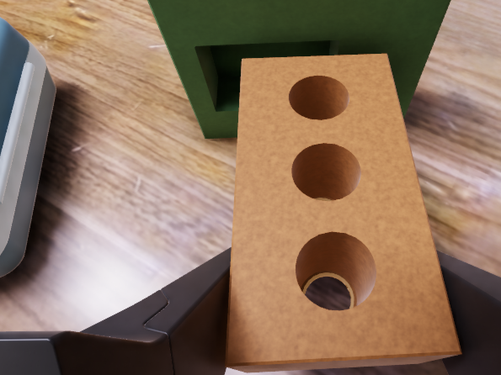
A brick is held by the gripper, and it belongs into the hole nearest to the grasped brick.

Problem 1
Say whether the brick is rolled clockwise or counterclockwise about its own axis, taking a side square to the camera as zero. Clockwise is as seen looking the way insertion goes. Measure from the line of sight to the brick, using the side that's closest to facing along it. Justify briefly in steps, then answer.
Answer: Across its leading end, its midline runs from [248, 93] to [378, 88]
Square to the camera, that would run from [249, 97] to [379, 83]
So it's rolled about 5° clockwise
So: clockwise

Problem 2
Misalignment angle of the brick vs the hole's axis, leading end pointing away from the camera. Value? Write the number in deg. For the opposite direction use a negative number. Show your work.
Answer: If it were straight, the brick would be seen about 47° from end-on
It's seen about 45° from end-on
Its rear end leans 47 - 45 = 2° toward the camera, so its leading end points away from the camera
So: 2

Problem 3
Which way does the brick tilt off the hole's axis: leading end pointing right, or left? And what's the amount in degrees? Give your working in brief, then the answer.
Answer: Leading end at [313, 90]
50 mm back along its center line: [323, 202]
If it were straight, that would be at [325, 204]
The difference has a component of 1.7 px left
At about 3.04 px/mm, that's 1.7 / 3.04 = 0.6 mm
Its rear end leans asin(0.6 / 50) = 1° that way, so its leading end points right
So: right, 1°

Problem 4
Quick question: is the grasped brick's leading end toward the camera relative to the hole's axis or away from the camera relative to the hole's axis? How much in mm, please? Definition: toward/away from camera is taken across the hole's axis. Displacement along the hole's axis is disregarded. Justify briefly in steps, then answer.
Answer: Leading end at [313, 90], hole at [271, 79]
Gap along the axis ≈ 10.6 mm
Pushed straight in, it lands at [311, 71]
Its miss has a component of 5.7 px toward the camera
Scale that way ≈ 1.82 px/mm
Offset = 5.7 / 1.82 = 3.1 mm
So: toward, 3.1 mm
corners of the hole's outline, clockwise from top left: [194, 46], [339, 40], [332, 106], [215, 111]
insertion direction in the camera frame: [-0.06, -0.88, 0.46]
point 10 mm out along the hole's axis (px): [271, 97]
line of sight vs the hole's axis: 45°
